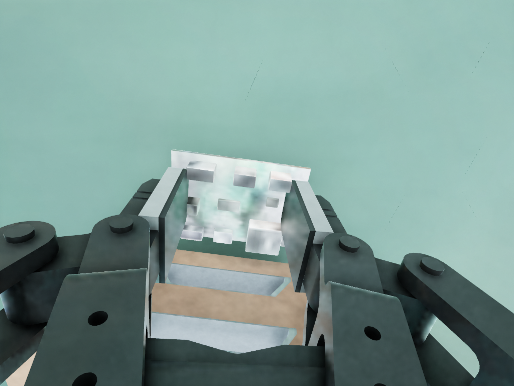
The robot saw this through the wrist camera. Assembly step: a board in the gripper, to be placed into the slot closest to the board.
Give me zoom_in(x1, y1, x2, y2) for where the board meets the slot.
zoom_in(60, 70, 340, 350)
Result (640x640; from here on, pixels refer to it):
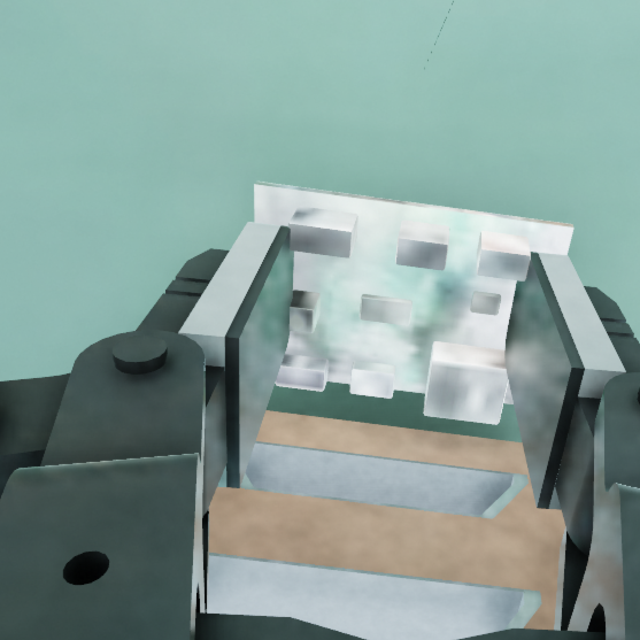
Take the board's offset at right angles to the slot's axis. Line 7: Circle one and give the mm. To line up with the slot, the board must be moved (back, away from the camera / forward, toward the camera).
Forward, toward the camera, 3.6 mm
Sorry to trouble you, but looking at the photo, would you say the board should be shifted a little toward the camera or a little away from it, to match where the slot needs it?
toward
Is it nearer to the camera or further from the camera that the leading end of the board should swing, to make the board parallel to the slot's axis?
Nearer
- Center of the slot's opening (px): (370, 478)
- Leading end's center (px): (392, 399)
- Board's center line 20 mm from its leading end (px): (402, 309)
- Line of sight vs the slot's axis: 46.7°
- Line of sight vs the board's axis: 49.9°
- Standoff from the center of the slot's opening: 16.5 mm
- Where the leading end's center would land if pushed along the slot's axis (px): (383, 467)
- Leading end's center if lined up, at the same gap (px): (378, 410)
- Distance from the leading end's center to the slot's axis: 4.2 mm
